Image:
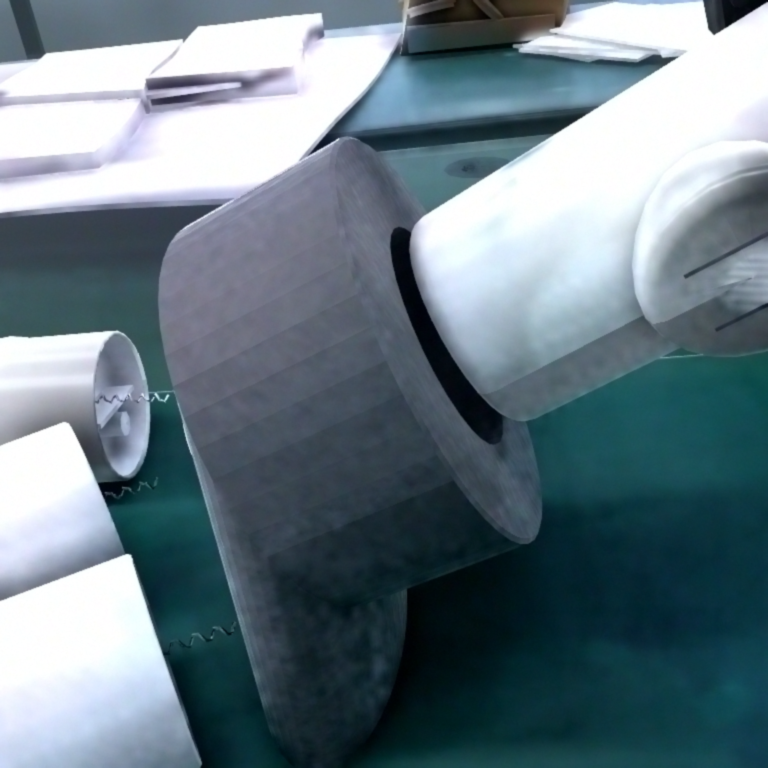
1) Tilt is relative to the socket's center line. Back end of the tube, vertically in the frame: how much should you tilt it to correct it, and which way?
3.7°, down

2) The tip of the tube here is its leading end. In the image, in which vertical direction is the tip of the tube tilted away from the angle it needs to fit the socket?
Down

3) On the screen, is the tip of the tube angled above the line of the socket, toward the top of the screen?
No

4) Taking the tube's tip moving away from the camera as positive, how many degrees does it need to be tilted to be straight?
-3.8°

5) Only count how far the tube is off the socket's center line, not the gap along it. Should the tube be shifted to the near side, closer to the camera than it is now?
Yes

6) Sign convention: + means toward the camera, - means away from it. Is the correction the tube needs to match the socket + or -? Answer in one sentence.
The correction is +.

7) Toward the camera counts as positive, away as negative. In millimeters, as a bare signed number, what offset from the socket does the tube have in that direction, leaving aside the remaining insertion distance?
-6
